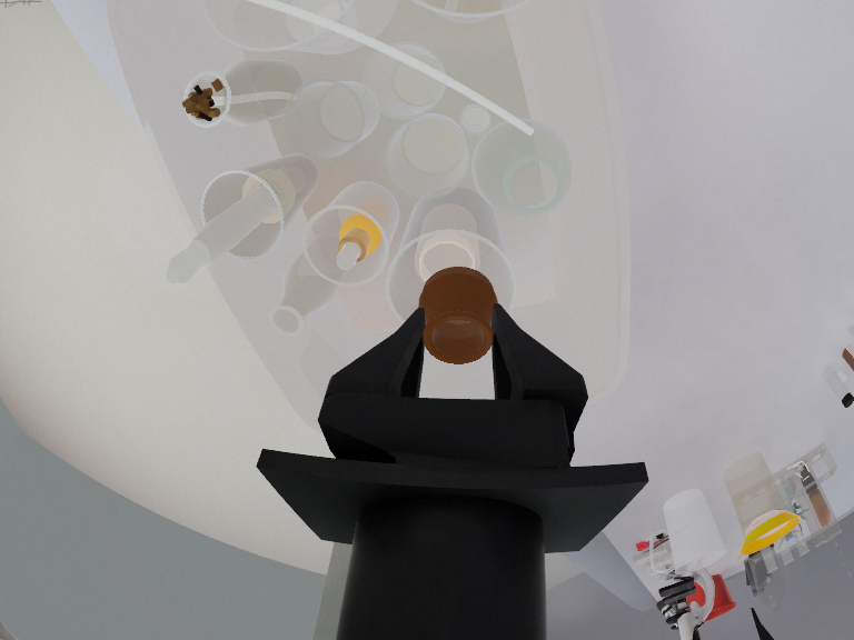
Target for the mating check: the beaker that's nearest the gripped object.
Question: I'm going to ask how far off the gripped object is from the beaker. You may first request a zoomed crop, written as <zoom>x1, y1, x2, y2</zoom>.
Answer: <zoom>310, 170, 540, 400</zoom>
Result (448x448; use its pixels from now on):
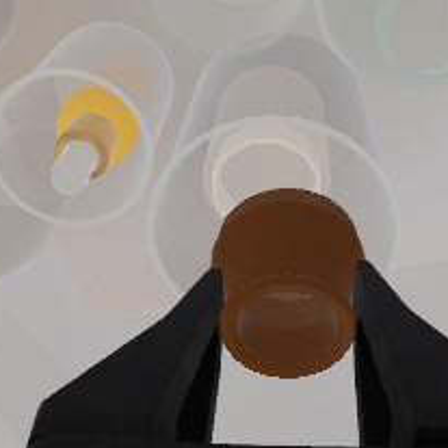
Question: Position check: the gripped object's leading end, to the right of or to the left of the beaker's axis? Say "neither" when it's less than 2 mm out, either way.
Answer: Right
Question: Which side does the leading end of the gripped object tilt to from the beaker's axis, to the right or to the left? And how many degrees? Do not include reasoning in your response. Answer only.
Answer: 1° left
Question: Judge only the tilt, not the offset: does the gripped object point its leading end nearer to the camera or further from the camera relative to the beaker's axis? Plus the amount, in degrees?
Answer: 6° nearer
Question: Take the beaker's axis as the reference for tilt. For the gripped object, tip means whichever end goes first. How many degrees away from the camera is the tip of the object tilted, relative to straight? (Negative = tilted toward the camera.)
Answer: -6°
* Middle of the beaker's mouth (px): (273, 236)
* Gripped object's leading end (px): (288, 247)
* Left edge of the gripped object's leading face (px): (217, 245)
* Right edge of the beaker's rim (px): (395, 241)
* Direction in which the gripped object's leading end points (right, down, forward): [0.07, -0.66, 0.75]
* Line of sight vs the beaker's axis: 31°
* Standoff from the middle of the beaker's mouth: 6 mm
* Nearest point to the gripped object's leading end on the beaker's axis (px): (273, 247)
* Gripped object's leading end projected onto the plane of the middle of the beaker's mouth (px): (288, 236)
